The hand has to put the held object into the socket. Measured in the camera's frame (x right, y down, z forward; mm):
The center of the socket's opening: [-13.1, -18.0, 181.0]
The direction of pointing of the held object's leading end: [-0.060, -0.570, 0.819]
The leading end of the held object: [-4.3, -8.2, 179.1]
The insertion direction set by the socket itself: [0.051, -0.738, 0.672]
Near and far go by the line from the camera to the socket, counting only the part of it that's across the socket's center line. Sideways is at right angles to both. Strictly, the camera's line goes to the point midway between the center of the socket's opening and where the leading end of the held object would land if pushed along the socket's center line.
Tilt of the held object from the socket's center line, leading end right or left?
left
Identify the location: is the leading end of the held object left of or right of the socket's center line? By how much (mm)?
right, 9.8 mm
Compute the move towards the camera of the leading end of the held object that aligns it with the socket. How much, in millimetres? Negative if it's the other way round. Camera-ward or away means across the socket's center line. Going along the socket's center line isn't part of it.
4.0
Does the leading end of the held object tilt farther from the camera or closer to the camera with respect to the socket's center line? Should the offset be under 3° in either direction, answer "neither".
farther
